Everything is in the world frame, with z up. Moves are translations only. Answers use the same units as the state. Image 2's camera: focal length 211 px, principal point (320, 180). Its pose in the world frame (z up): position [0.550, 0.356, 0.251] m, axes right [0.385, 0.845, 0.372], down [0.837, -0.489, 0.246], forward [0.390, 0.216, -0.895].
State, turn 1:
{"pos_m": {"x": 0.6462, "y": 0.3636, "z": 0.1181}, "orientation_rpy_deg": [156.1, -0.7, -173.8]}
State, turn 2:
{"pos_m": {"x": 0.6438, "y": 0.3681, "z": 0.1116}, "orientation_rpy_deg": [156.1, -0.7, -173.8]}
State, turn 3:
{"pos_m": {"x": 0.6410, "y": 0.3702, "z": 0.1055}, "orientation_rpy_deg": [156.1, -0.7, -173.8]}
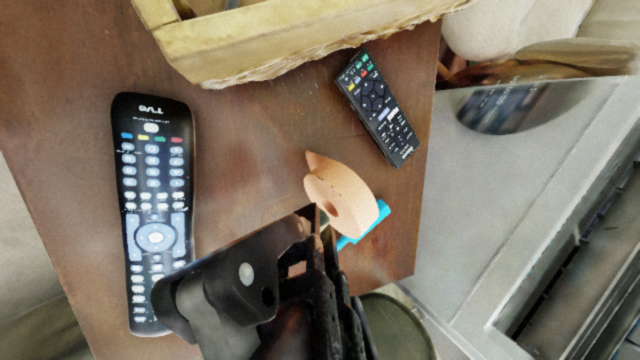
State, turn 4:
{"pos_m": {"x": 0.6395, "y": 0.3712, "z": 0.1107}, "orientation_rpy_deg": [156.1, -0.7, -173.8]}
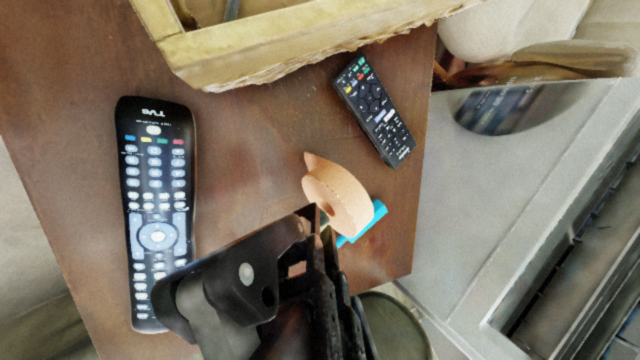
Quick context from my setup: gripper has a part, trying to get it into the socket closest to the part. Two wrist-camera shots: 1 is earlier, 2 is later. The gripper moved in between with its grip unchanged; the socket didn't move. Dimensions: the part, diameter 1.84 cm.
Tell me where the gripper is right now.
{"x": 0.6395, "y": 0.3712, "z": 0.1107}

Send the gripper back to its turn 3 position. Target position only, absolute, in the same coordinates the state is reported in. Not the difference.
{"x": 0.6410, "y": 0.3702, "z": 0.1055}

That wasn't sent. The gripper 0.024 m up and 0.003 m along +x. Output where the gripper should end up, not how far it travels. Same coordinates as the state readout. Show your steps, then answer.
Now at {"x": 0.6395, "y": 0.3712, "z": 0.1107}
Move by {"x": 0.0030, "y": 0.0000, "z": 0.0240}
x: 0.6395 + 0.0030 = 0.6425
y: 0.3712 + 0.0000 = 0.3712
z: 0.1107 + 0.0240 = 0.1347
Answer: {"x": 0.6425, "y": 0.3712, "z": 0.1347}

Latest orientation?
[156.1, -0.7, -173.8]
